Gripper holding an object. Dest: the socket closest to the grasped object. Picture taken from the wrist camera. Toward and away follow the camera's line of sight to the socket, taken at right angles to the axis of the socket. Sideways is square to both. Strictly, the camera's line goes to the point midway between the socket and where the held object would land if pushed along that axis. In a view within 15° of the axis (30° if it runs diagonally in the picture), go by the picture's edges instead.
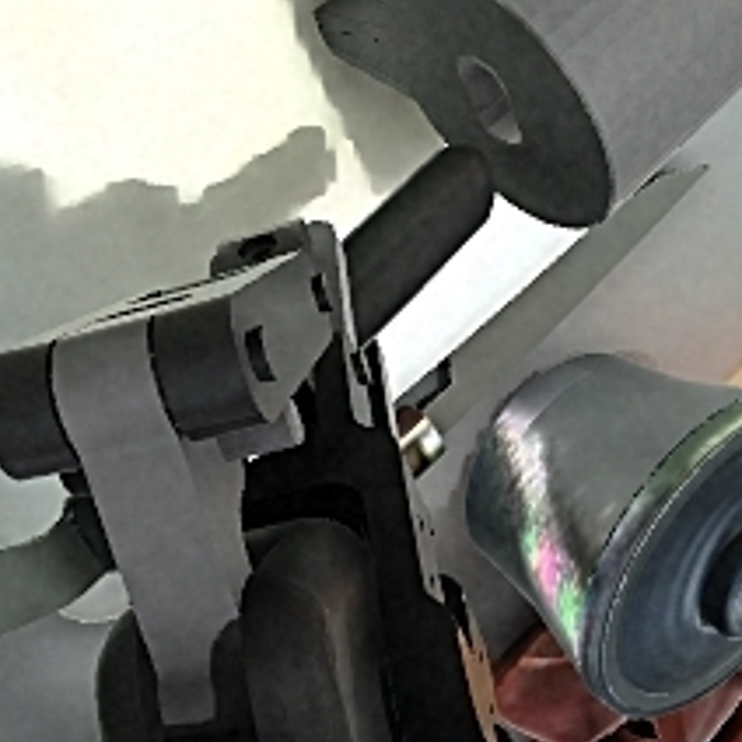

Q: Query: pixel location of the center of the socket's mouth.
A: (490, 102)
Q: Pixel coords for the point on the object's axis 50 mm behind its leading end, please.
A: (309, 335)
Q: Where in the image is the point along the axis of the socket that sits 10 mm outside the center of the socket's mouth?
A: (451, 133)
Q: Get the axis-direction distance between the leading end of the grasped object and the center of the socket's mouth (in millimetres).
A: 6.3 mm
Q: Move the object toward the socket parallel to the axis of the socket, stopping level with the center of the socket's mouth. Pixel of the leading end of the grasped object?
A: (502, 150)
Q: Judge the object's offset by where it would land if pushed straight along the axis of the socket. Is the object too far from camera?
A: Yes
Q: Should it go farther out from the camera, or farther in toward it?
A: Farther in toward the camera, 9.7 mm.
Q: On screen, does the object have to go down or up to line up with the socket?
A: Up
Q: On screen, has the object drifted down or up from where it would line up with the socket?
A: Down
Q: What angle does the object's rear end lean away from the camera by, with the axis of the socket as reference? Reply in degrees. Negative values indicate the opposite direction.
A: -15.5
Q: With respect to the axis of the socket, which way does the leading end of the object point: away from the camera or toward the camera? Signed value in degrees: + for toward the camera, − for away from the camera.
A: -15.5
